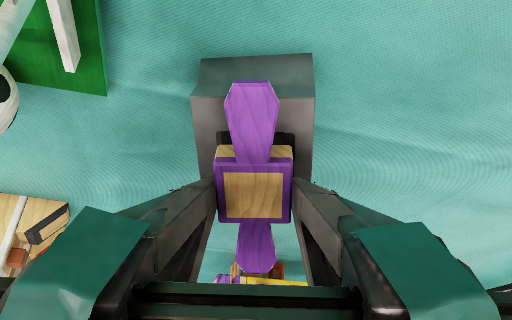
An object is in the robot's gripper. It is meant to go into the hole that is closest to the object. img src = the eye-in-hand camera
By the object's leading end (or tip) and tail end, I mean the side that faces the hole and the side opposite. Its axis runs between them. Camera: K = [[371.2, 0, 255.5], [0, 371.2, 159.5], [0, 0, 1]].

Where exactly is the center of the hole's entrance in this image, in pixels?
[256, 165]
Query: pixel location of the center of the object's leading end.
[255, 174]
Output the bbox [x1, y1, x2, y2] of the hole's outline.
[215, 130, 295, 198]
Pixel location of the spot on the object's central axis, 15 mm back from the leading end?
[253, 195]
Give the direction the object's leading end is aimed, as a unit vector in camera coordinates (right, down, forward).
[0.04, -0.54, 0.84]
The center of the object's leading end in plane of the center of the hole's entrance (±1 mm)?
No
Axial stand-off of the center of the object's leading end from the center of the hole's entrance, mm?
7 mm
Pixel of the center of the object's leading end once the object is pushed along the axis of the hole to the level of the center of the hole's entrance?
[257, 165]
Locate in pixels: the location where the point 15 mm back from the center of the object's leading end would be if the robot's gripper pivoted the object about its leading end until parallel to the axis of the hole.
[250, 194]
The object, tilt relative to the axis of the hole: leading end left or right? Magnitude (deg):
Left, 4.8°
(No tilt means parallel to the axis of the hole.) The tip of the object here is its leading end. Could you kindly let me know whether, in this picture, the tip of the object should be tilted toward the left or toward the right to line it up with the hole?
The tip should be tilted toward the right.
